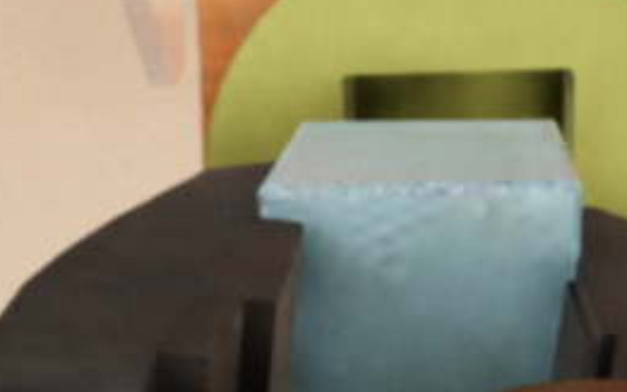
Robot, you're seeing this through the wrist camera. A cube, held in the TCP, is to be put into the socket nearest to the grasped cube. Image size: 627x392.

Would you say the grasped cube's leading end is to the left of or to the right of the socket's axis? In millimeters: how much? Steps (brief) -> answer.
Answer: Leading end at (430, 243), socket at (462, 186)
Gap along the axis ≈ 27.4 mm
Pushed straight in, it lands at (435, 179)
Its miss has a component of 27.0 px left
Scale that way ≈ 7.1 px/mm
Offset = 27.0 / 7.1 = 3.8 mm
Answer: 3.8 mm left
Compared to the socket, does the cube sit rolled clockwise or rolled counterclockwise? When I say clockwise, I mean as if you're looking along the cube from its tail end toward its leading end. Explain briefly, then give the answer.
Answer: Across its leading end, its midline runs from (305, 244) to (553, 242)
Matched to the socket, that would run from (305, 248) to (553, 239)
So it's rolled about 2° clockwise
Answer: clockwise
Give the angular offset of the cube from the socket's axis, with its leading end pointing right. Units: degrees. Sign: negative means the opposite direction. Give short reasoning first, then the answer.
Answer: Leading end at (430, 243)
20 mm back along its center line: (428, 308)
If it were straight, that would be at (426, 309)
The difference has a component of 1.7 px right
At about 10.02 px/mm, that's 1.7 / 10.02 = 0.2 mm
Its tail end leans asin(0.2 / 20) = 1° that way, so its leading end points left
Answer: -1
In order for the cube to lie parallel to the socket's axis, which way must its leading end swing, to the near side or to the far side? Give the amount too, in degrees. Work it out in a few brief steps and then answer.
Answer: If it were straight, the cube would be seen about 19° from end-on
It's seen about 19° from end-on
Its tail end leans 19 - 19 = 0°
Answer: 0°
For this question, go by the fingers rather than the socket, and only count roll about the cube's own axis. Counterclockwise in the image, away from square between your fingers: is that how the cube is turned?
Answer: Yes
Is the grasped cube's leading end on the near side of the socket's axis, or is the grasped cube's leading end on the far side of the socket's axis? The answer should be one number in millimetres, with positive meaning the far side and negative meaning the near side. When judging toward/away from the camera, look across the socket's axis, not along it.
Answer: -0.8
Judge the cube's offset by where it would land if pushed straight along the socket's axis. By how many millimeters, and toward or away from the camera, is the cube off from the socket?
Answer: 0.8 mm toward the camera.
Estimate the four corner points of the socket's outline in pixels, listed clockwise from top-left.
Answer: (341, 73), (573, 68), (574, 291), (354, 299)
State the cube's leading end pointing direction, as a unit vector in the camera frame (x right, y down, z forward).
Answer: [-0.10, -0.27, 0.96]
